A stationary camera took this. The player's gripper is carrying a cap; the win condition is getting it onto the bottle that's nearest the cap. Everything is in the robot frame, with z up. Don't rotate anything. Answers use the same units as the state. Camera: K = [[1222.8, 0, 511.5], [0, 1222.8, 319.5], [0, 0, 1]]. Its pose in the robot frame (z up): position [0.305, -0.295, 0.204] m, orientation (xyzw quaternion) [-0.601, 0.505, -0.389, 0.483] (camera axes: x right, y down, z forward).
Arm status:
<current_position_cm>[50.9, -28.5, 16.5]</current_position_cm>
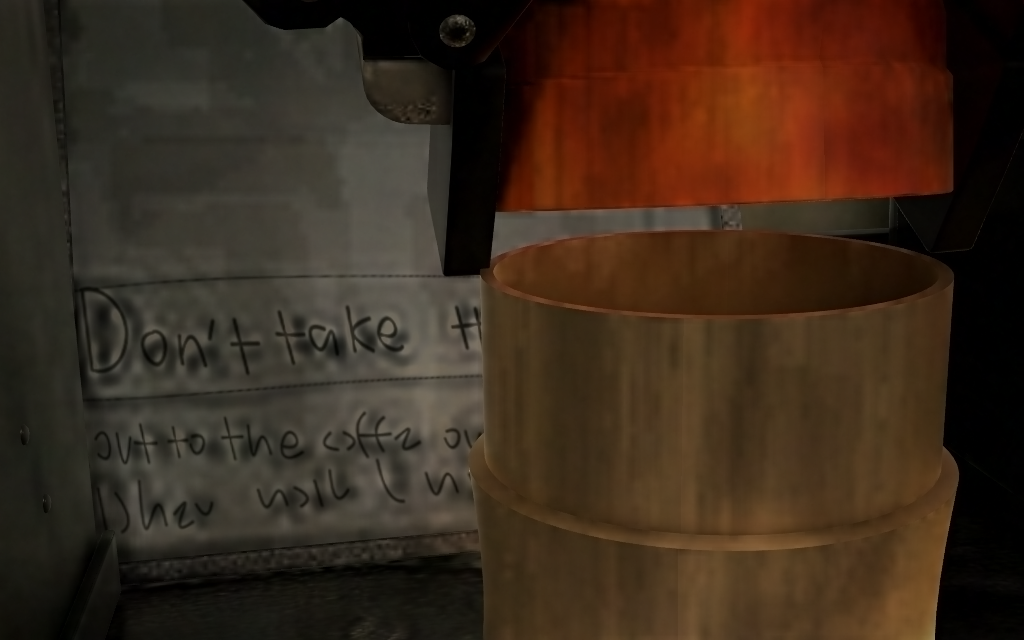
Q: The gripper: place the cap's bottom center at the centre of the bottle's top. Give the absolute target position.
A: [49.4, -28.6, 15.7]
